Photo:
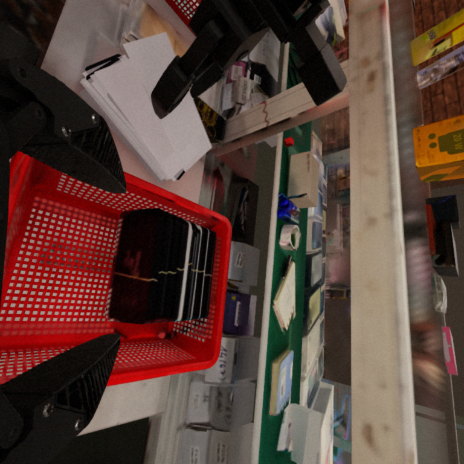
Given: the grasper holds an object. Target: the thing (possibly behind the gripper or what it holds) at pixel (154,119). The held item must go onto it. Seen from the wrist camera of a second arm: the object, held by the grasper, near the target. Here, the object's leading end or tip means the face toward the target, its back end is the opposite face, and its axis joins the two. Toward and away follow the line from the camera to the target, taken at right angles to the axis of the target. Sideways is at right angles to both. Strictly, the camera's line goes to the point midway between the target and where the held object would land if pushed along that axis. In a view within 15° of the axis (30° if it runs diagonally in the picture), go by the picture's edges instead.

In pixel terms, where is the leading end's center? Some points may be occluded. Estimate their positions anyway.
(175, 105)

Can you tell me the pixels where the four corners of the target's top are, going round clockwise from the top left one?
(94, 71), (137, 55), (198, 153), (171, 179)

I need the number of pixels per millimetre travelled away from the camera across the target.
0.5

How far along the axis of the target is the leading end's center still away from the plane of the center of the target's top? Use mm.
49.1 mm

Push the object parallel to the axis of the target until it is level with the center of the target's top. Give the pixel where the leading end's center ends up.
(157, 118)

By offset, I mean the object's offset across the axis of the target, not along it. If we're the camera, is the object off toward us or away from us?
away from us

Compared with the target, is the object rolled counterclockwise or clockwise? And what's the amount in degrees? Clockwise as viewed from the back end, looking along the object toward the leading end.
clockwise, 1 degree

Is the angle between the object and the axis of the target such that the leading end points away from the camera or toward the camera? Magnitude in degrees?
toward, 1 degree

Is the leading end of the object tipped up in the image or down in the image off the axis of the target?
up

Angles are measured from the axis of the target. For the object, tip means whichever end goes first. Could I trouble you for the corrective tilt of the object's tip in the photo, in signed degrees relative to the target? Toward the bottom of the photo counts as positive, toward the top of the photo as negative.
+11°

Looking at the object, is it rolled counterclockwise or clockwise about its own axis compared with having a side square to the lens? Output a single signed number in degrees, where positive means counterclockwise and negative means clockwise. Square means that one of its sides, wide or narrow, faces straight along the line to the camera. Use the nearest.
+8
